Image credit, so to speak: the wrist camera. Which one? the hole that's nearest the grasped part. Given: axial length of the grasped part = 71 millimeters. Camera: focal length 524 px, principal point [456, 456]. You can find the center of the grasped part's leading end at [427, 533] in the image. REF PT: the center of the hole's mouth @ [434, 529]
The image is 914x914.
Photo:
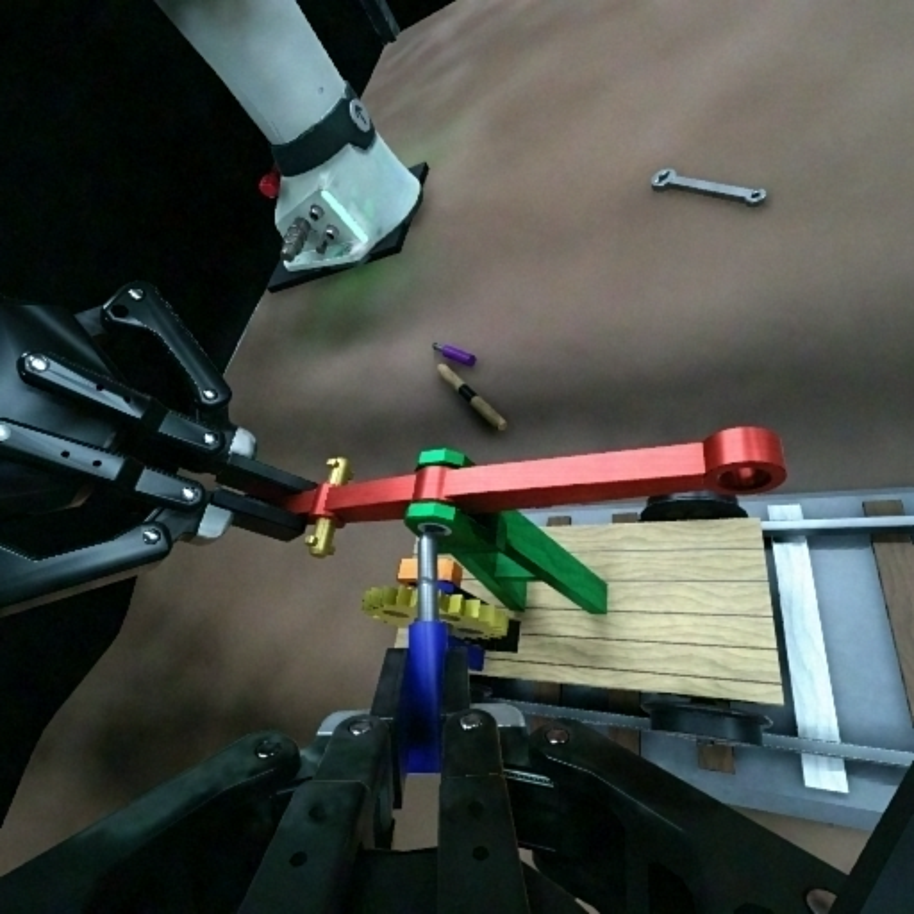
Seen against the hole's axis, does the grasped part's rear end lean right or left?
Right
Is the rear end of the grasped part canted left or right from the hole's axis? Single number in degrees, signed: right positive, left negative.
10
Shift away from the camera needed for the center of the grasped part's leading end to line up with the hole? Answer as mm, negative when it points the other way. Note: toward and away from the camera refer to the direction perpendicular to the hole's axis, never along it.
-1.9
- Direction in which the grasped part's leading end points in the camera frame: [-0.04, -0.85, 0.53]
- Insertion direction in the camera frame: [0.15, -0.87, 0.47]
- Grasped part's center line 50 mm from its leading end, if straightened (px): [398, 688]
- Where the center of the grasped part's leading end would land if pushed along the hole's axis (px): [428, 529]
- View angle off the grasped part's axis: 66°
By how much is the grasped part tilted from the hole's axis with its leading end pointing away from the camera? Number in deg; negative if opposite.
5
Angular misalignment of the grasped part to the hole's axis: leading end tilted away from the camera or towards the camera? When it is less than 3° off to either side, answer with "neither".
Away
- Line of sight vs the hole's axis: 70°
